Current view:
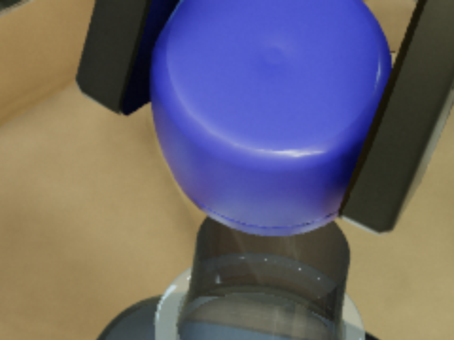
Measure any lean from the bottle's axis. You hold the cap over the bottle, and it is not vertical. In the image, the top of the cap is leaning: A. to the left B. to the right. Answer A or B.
A
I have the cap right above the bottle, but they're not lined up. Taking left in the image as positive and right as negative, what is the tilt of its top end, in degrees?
3°
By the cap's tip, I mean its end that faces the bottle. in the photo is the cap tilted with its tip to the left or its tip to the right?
right
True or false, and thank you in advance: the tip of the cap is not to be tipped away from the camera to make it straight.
True
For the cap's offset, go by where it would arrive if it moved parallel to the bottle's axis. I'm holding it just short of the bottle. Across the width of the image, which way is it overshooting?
To the left.
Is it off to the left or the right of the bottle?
left
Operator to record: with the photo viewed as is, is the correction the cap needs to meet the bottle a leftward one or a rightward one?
Rightward
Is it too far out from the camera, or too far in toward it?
Too far out from the camera, 4 mm.
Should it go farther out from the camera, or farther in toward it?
Farther in toward the camera, 4 mm.
